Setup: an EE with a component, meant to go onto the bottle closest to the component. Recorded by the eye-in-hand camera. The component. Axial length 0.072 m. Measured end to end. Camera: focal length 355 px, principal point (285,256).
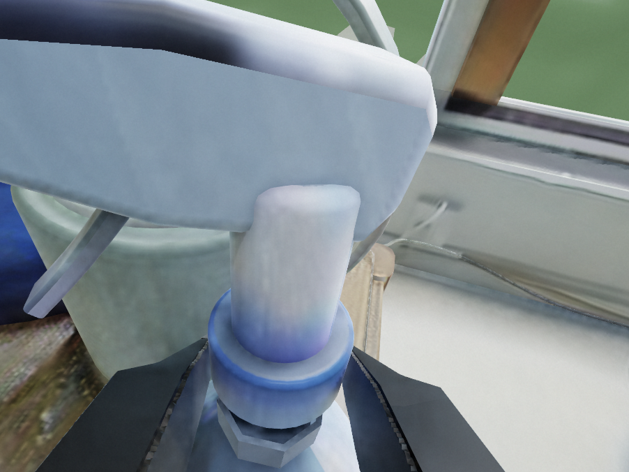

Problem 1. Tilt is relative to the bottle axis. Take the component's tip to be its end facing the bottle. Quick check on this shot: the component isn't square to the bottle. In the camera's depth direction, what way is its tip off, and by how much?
Toward the camera, 5°

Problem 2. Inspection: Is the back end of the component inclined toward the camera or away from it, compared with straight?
The back end is inclined 5° away from the camera.

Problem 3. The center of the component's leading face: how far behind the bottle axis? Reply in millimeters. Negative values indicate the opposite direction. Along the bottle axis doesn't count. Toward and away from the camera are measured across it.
5.5

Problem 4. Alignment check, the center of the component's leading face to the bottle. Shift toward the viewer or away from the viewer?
Toward
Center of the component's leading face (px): (277,363)
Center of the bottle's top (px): (273,392)
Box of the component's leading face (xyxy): [211, 314, 342, 428]
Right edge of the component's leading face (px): (342,373)
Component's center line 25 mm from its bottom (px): (285,290)
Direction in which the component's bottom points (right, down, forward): [-0.08, 0.78, 0.62]
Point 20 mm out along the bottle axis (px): (280,348)
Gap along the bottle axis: 4.0 mm
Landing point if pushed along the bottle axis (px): (276,371)
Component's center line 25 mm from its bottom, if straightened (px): (288,299)
